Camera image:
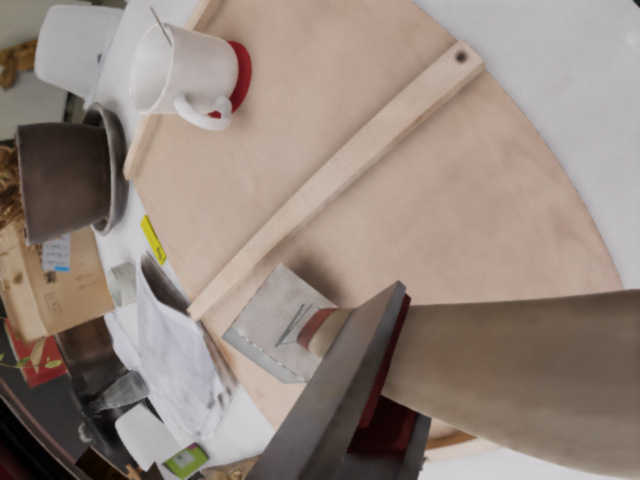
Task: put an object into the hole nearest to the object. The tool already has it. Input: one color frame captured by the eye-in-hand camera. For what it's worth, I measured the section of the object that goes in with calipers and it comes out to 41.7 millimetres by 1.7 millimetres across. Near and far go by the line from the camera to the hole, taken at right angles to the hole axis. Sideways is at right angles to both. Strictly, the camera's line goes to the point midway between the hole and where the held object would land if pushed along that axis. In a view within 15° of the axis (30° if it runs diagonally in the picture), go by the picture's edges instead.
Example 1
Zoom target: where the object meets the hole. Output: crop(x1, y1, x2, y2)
crop(230, 200, 390, 360)
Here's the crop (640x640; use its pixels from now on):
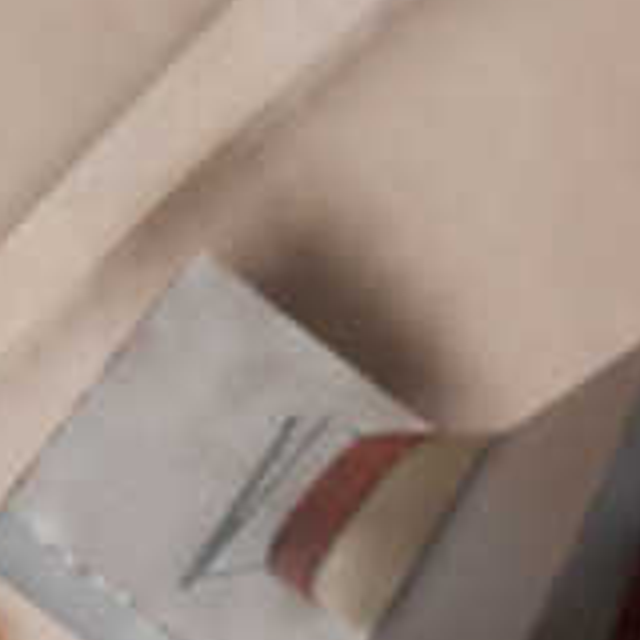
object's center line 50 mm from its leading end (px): (328, 509)
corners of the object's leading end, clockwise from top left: (331, 405), (336, 410), (198, 577), (193, 572)
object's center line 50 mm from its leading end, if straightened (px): (384, 424)
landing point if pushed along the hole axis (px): (250, 499)
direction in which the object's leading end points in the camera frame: [-0.25, 0.20, 0.95]

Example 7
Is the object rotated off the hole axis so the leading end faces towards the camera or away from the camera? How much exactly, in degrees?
away, 16.5°

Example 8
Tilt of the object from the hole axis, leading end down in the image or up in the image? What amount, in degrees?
up, 7.7°

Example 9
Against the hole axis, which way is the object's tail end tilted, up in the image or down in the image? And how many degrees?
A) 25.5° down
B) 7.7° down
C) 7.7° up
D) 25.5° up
B

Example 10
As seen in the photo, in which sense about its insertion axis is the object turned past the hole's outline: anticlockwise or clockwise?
clockwise

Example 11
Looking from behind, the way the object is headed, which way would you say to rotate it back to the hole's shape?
Counterclockwise.
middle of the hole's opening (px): (242, 500)
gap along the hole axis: 8.1 mm
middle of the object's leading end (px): (265, 491)
